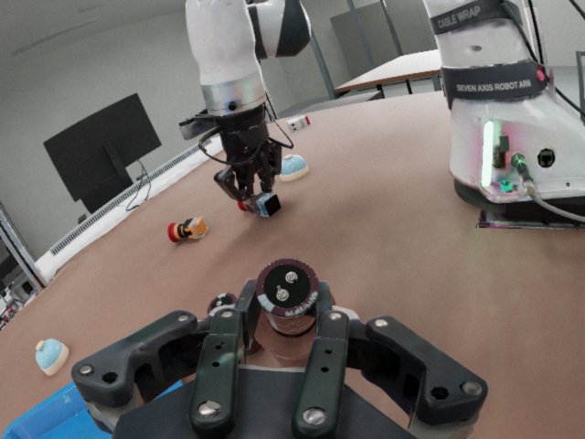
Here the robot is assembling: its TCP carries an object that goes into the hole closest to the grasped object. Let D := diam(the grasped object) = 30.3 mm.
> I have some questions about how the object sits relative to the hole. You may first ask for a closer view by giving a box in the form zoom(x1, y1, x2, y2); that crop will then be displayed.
zoom(240, 260, 340, 360)
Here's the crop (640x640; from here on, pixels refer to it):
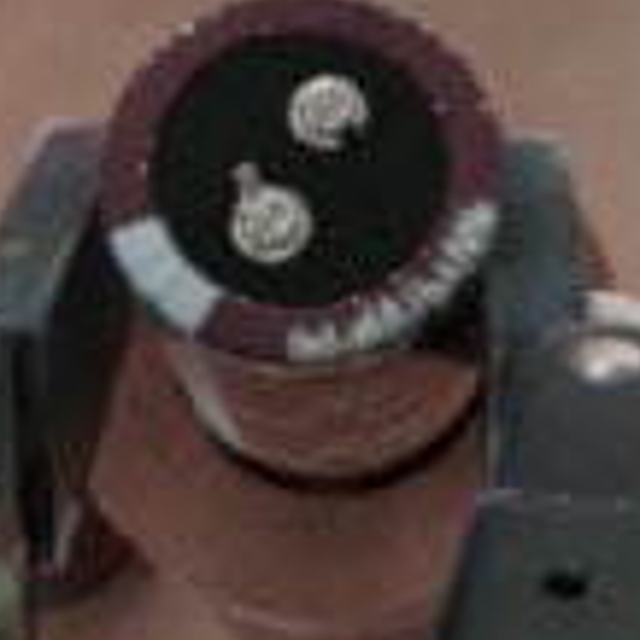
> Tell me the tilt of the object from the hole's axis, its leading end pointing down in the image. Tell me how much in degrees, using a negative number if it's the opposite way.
+3.4
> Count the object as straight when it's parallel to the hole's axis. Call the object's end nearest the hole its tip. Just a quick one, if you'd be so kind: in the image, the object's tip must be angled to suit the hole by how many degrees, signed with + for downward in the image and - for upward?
-3.4°
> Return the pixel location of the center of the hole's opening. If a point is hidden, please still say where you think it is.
(333, 338)
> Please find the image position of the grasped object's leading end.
(330, 327)
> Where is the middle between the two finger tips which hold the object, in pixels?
(322, 241)
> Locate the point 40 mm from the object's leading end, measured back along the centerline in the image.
(303, 189)
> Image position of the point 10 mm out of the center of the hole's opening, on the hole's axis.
(329, 317)
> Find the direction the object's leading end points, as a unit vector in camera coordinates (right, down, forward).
[0.05, 0.55, 0.83]
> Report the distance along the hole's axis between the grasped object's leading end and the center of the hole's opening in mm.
Hard to tell from nearly end-on: roughly 1 to 21 mm. A side view would settle it.
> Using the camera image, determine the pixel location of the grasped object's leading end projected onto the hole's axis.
(331, 328)
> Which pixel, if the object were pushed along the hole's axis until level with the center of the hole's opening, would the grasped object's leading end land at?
(332, 337)
